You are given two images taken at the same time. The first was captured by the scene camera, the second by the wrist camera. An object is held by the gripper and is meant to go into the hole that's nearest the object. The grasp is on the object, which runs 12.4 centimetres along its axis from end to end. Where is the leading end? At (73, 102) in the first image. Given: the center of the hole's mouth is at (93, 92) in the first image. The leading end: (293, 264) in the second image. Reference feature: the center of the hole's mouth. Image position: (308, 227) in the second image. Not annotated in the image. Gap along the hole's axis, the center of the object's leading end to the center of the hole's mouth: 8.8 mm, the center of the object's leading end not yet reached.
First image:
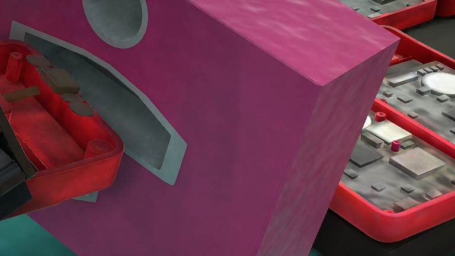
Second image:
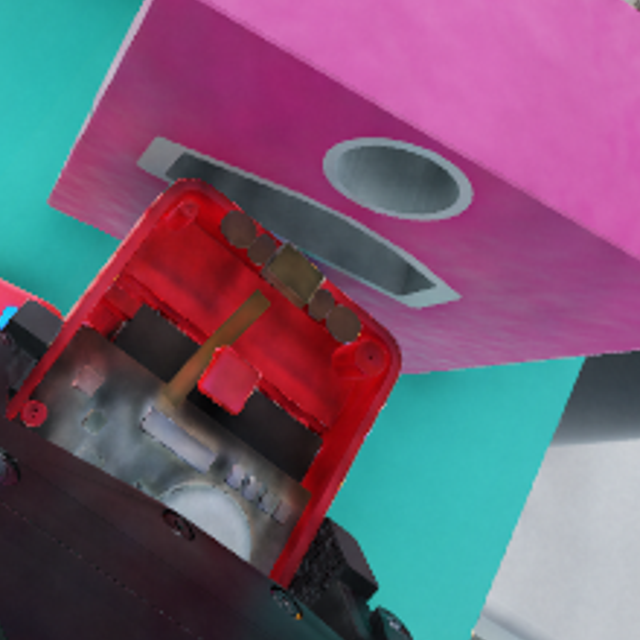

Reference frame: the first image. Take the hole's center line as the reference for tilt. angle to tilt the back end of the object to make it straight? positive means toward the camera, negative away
+7°

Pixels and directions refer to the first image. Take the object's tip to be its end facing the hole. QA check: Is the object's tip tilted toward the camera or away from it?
The tip is tilted 7° toward the camera.

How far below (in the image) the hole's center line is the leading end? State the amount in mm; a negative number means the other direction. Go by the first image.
0.2
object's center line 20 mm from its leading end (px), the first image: (18, 114)
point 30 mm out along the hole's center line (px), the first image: (25, 125)
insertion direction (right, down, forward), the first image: [0.59, -0.35, 0.73]
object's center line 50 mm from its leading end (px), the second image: (165, 468)
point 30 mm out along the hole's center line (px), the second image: (262, 357)
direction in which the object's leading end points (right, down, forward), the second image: [0.52, -0.77, 0.37]
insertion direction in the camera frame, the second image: [0.35, -0.89, 0.29]
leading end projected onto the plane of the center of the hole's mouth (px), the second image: (306, 227)
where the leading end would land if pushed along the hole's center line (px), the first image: (92, 93)

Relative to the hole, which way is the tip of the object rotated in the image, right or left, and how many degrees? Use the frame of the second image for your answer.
Right, 11 degrees

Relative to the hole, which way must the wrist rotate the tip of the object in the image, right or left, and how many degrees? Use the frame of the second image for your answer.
Left, 11 degrees

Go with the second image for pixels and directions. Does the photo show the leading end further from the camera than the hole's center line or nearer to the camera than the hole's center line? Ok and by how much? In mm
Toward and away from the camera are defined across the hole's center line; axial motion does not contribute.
further, 0.3 mm
